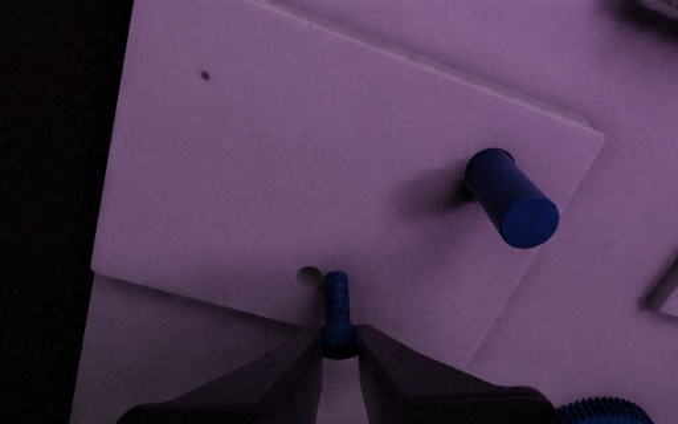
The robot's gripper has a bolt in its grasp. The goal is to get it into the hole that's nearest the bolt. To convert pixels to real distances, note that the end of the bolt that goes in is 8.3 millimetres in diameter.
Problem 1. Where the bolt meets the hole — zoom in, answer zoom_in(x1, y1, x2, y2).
zoom_in(290, 230, 430, 370)
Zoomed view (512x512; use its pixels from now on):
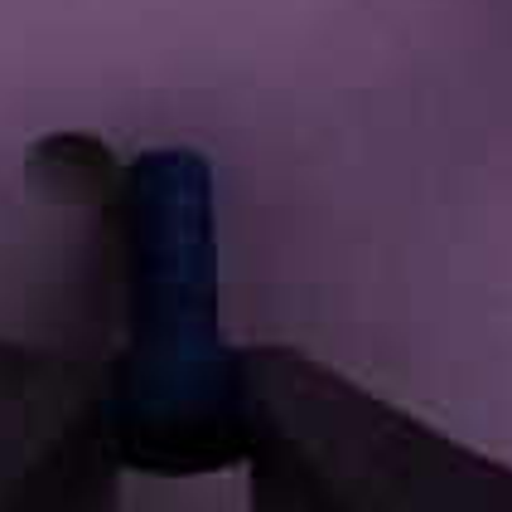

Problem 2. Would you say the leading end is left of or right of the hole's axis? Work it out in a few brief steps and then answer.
Leading end at (169, 169), hole at (69, 171)
Gap along the axis ≈ 3.2 mm
Pushed straight in, it lands at (168, 151)
Its miss has a component of 99.1 px right
Scale that way ≈ 10.03 px/mm
Offset = 99.1 / 10.03 = 9.9 mm
So: right

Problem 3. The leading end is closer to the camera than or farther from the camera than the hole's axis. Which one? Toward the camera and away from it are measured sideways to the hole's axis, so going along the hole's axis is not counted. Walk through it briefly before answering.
Leading end at (169, 169), hole at (69, 171)
Gap along the axis ≈ 3.2 mm
Pushed straight in, it lands at (168, 151)
Its miss has a component of 19.6 px closer to the camera
Scale that way ≈ 8.49 px/mm
Offset = 19.6 / 8.49 = 2.3 mm
So: closer

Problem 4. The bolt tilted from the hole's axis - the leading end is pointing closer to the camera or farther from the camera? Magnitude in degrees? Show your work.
If it were straight, the bolt would be seen about 34° from end-on
It's seen about 60° from end-on
Its back end leans 60 - 34 = 26° farther from the camera, so its leading end points closer to the camera
So: 26 degrees closer
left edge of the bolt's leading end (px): (126, 170)
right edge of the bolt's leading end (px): (211, 168)
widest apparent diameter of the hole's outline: 89 px
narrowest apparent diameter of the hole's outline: 76 px
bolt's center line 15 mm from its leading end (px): (177, 311)
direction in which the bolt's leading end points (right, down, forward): [-0.05, -0.79, 0.61]
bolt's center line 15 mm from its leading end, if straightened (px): (173, 263)
